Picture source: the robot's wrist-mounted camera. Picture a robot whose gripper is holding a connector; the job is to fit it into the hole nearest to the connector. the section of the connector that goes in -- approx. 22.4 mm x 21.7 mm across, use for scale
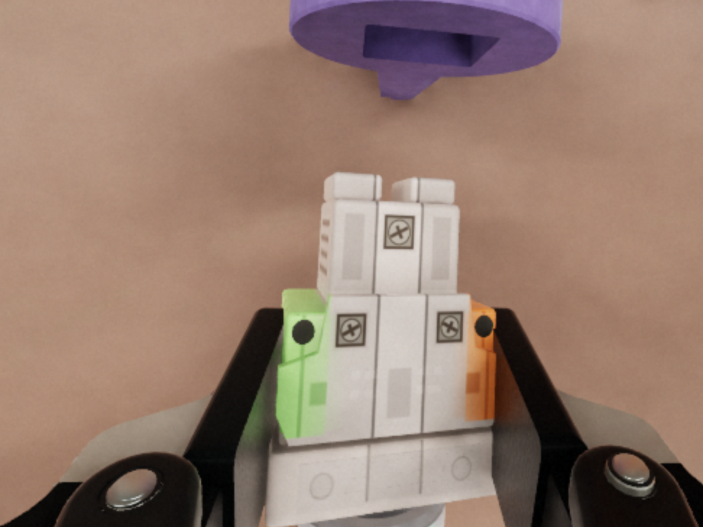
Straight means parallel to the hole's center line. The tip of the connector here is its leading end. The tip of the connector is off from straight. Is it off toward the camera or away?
away

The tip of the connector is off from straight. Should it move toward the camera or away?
toward

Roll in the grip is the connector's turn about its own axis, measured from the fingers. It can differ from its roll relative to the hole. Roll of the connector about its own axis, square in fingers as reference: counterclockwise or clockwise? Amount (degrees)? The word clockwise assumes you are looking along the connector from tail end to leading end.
Clockwise, 11°

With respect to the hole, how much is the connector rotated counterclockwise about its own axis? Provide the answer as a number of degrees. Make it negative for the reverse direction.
-9

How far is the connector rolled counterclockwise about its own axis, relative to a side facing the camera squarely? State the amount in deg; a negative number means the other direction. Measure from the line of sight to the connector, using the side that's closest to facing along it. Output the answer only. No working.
-13

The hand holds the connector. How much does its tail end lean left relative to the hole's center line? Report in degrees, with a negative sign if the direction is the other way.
0

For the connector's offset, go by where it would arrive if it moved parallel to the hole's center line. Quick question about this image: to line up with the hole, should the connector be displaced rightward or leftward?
It should be displaced rightward.

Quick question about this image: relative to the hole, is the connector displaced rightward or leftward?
It's displaced leftward.
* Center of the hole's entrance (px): [425, 48]
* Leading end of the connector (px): [387, 178]
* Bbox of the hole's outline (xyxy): [362, 23, 501, 67]
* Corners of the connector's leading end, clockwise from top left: [324, 177], [333, 171], [456, 179], [430, 184]
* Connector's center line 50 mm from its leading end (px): [374, 448]
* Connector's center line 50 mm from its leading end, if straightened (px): [375, 438]
